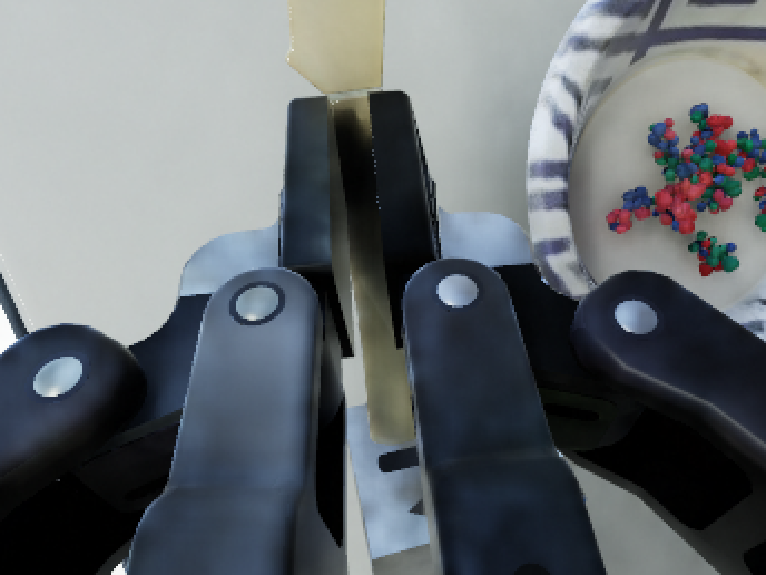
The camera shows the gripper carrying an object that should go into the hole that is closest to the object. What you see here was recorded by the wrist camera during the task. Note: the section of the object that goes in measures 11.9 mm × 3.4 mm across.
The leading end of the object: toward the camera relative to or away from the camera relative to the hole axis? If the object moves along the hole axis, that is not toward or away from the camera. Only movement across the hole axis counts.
Toward
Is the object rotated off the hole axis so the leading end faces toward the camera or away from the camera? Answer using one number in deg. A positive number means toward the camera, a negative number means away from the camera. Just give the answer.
+9
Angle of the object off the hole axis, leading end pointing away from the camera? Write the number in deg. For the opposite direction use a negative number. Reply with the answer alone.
-9
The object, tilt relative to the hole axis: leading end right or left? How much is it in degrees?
1° right
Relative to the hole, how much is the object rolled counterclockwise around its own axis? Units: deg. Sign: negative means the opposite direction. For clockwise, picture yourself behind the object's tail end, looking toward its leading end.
-11
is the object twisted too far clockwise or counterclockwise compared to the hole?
clockwise
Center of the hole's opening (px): x=404, y=458
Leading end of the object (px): x=395, y=442
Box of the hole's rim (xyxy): [377, 444, 431, 473]
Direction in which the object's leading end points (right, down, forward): [0.02, 0.84, 0.55]
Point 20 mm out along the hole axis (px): x=402, y=412
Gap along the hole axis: 11.8 mm
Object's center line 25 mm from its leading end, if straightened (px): x=390, y=375
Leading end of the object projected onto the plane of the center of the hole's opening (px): x=397, y=468
